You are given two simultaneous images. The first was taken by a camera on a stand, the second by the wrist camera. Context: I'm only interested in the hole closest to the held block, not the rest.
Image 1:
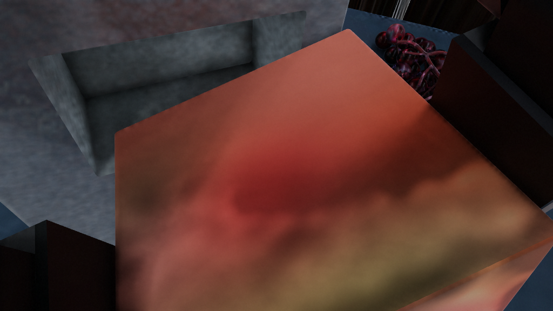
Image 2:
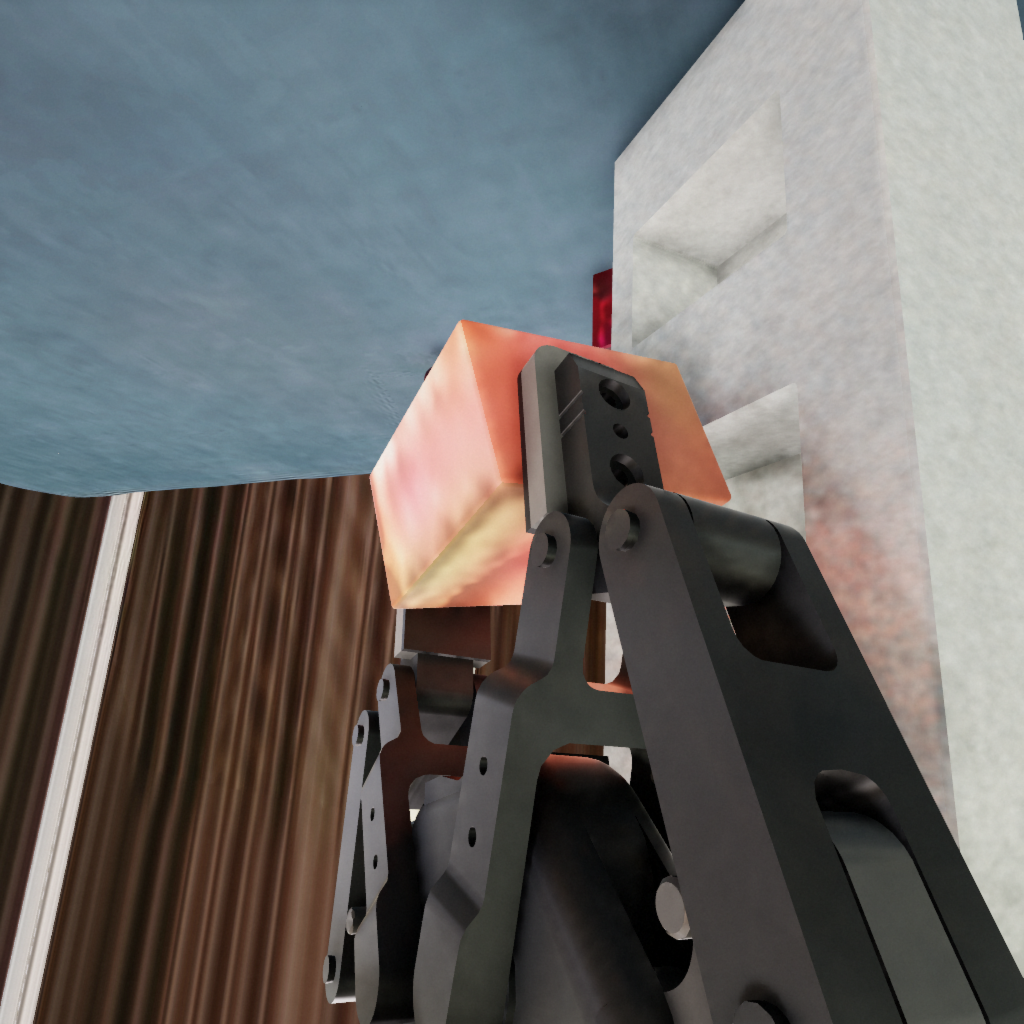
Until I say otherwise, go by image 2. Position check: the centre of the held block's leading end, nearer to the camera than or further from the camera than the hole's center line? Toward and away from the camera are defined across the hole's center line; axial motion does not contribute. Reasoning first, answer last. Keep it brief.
Image 2: leading end at (628, 492), hole at (701, 505)
Image 1: leading end at (256, 131), hole at (194, 99)
Let g be the gap along the axis, d the offset away from image 2's camera, and s the offset downward in image 2
s ≈ 0.4 mm
In image 2 it looks 18.2 mm out along the axis: 0.78 g + 0.62 d = 18.2
In image 1 it looks 11.4 mm across the axis (right is positive): 0.86 d + 0.51 s = 11.4
Solving: g = 13.0 mm, d = 13.0 mm
Answer: further

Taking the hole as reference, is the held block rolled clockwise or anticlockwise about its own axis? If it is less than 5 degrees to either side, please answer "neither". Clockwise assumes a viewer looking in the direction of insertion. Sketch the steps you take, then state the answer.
Across its leading end, its midline runs from (606, 432) to (651, 557)
Matched to the hole, that would run from (619, 423) to (636, 564)
So it's rolled about 17° anticlockwise
Answer: anticlockwise

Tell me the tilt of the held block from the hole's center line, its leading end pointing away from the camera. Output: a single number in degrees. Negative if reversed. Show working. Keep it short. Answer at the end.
If it were straight, the held block would be seen about 58° from end-on
It's seen about 49° from end-on
Its back end leans 58 - 49 = 9° nearer to the camera, so its leading end points further from the camera
Answer: +9

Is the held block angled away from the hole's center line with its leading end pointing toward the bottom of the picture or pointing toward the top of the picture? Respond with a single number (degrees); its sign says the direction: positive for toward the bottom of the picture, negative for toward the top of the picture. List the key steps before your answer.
Leading end at (628, 492)
50 mm back along its center line: (449, 484)
If it were straight, that would be at (440, 455)
The difference has a component of 25.8 px toward the bottom of the picture
At about 4.57 px/mm, that's 25.8 / 4.57 = 5.6 mm
Its back end leans asin(5.6 / 50) = 6° that way, so its leading end points toward the top of the picture
Answer: -6
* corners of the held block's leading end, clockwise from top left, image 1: (112, 129), (348, 24), (361, 133), (187, 212)
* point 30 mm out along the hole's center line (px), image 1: (234, 190)
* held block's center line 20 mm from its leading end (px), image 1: (280, 186)
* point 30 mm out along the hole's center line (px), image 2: (595, 484)
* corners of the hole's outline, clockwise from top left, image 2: (630, 461), (796, 380), (808, 571), (629, 599)
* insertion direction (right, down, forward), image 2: [0.91, 0.15, 0.39]
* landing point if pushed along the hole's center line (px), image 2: (669, 500)
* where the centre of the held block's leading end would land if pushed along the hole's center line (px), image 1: (239, 100)

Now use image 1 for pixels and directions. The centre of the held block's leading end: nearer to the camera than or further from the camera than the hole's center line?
further

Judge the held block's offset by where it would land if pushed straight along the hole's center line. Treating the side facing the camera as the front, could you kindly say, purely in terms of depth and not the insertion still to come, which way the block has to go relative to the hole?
Toward the front
